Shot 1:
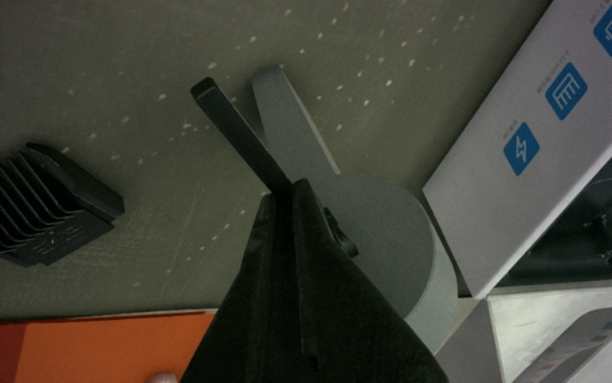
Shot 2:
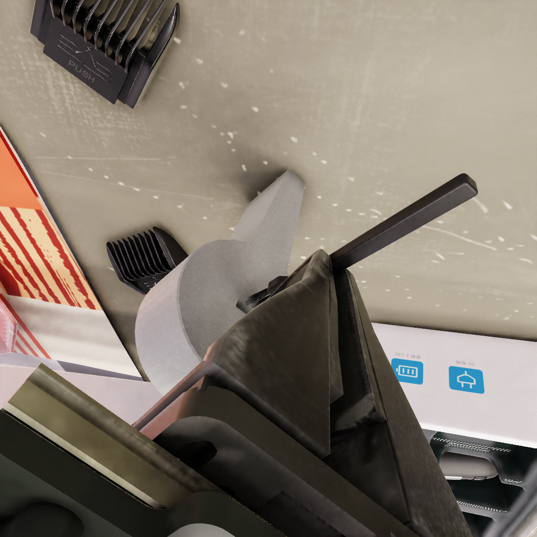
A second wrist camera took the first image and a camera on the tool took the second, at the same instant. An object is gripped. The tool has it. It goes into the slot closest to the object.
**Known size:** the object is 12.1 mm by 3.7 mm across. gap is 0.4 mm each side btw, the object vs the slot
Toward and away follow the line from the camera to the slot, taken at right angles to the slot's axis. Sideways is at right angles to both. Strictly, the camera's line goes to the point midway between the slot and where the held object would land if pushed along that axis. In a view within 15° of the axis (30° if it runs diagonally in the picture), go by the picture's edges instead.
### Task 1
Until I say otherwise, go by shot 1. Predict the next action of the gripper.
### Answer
Twist the object 9.7° clockwise, as seen from its tail end. Then push it straight in.
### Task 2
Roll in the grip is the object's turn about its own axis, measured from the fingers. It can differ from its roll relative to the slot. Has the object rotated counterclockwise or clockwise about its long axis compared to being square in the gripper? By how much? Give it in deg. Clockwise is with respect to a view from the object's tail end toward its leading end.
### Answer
17.0° counterclockwise
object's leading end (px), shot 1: [334, 253]
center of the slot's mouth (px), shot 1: [337, 257]
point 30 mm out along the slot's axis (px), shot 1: [298, 209]
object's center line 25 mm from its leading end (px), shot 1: [302, 213]
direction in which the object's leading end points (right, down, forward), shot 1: [0.36, 0.48, 0.80]
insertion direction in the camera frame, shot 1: [0.36, 0.48, 0.80]
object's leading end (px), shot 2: [257, 309]
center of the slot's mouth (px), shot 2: [251, 311]
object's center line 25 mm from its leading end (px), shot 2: [306, 280]
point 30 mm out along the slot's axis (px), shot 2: [310, 277]
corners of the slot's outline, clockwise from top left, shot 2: [239, 296], [267, 316], [263, 326], [235, 306]
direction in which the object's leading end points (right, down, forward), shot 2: [-0.61, 0.41, 0.67]
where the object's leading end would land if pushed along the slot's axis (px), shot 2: [252, 312]
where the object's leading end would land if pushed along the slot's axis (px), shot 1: [337, 257]
